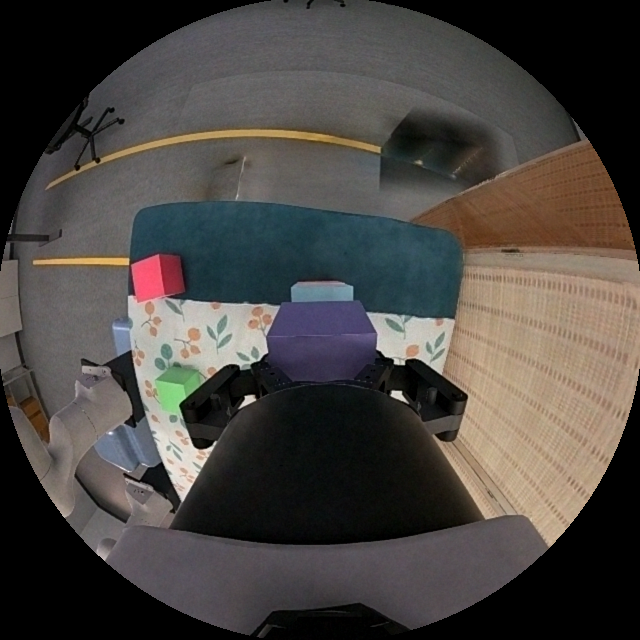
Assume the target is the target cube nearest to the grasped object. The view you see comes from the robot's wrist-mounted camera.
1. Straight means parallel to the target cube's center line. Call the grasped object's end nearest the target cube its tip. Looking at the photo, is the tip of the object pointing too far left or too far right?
It's pointing too far right.
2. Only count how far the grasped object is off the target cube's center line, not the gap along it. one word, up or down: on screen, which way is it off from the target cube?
down
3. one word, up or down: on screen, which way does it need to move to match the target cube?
up
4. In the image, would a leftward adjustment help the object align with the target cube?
No
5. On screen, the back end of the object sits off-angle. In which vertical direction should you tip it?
Up
